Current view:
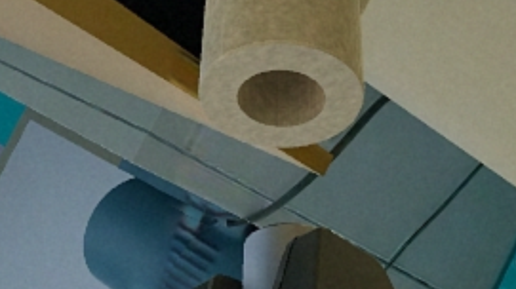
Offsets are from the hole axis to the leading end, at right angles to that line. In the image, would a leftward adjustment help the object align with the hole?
Yes
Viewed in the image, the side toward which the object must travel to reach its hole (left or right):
Left
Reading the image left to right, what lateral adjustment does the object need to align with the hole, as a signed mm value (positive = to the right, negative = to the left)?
-1 mm
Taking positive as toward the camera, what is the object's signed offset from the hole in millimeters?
+4 mm
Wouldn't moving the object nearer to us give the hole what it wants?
No
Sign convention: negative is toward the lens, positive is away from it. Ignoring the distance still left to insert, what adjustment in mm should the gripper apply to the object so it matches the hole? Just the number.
4
